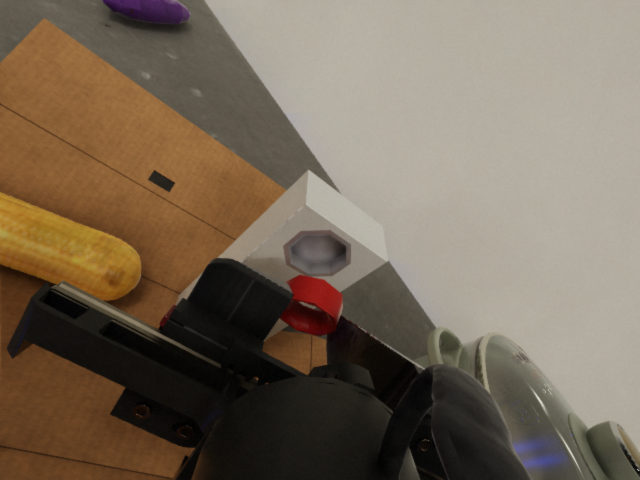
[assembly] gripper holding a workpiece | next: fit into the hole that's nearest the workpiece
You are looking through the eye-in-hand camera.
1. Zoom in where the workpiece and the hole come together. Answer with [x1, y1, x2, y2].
[230, 210, 380, 360]
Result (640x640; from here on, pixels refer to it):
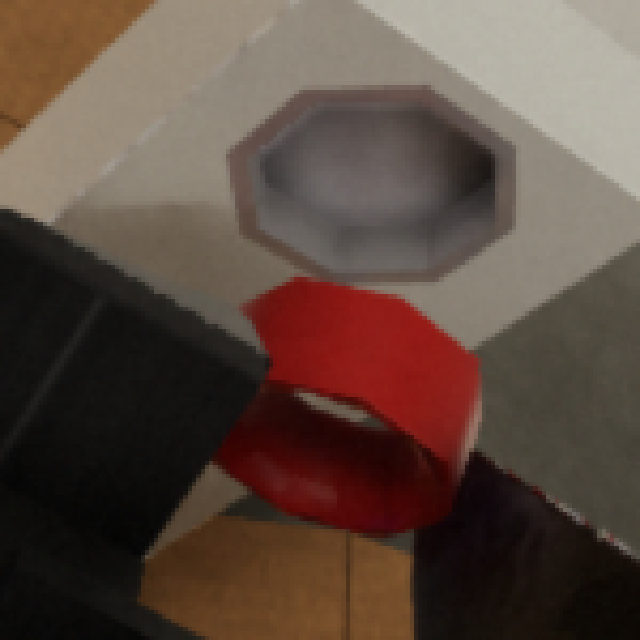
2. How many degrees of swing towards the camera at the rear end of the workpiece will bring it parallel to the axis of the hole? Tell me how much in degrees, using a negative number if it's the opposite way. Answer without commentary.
4
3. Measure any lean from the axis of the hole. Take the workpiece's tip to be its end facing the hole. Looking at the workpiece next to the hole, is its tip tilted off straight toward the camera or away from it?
Its tip is tilted off toward the camera.
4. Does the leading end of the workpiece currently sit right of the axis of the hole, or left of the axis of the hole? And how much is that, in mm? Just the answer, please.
1.1 mm left
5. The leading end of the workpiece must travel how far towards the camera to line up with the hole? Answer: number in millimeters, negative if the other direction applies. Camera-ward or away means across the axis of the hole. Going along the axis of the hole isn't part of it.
2.4
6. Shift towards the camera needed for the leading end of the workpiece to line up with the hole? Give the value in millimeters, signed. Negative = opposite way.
2.4
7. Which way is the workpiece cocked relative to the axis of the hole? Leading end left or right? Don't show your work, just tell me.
Right
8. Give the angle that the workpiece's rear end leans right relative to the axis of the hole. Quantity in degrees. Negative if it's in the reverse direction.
-16
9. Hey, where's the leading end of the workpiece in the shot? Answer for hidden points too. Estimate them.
[359, 362]
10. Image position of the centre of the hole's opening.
[373, 191]
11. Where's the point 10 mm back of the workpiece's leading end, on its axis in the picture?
[334, 427]
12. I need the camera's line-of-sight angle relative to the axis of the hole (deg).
46
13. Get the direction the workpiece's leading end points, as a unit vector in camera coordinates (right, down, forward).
[0.29, -0.70, 0.65]
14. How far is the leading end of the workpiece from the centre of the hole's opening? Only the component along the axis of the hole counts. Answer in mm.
27.8 mm
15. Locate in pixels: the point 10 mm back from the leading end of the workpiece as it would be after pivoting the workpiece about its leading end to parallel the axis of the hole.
[356, 428]
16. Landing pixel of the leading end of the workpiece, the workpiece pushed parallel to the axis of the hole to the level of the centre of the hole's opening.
[365, 203]
